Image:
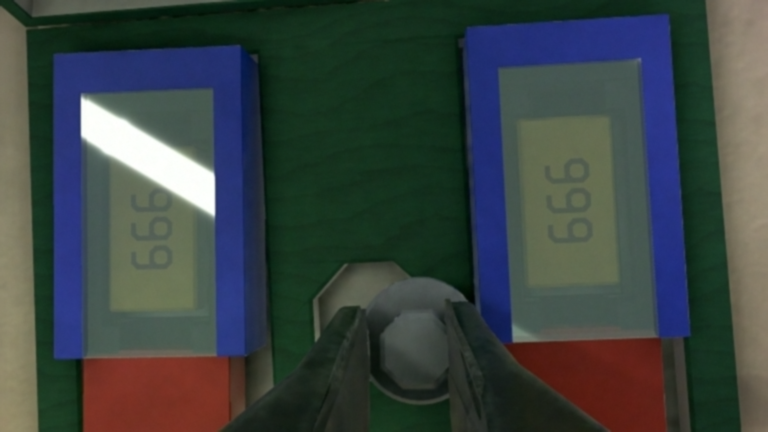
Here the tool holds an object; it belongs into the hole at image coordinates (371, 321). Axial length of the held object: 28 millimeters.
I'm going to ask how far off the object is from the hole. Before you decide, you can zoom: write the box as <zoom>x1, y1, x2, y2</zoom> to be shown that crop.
<zoom>210, 12, 630, 432</zoom>
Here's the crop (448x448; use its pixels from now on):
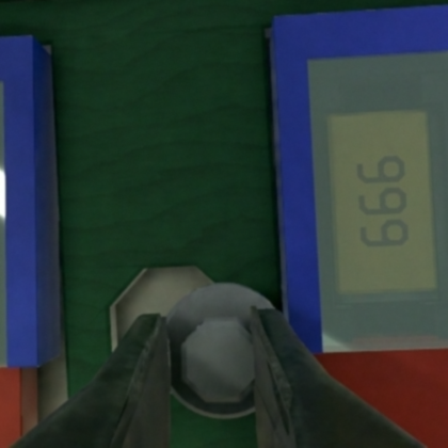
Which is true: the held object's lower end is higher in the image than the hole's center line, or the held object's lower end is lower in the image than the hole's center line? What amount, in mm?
Lower, 1 mm
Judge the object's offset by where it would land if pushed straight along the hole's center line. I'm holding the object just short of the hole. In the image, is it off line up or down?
down
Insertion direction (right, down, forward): [0.07, 0.05, 1.00]
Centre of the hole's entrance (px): [172, 330]
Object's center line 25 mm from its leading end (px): [221, 360]
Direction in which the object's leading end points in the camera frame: [0.07, 0.05, 1.00]
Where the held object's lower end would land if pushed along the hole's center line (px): [225, 336]
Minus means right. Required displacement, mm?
12 mm
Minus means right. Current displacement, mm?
-12 mm
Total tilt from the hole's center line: 0°
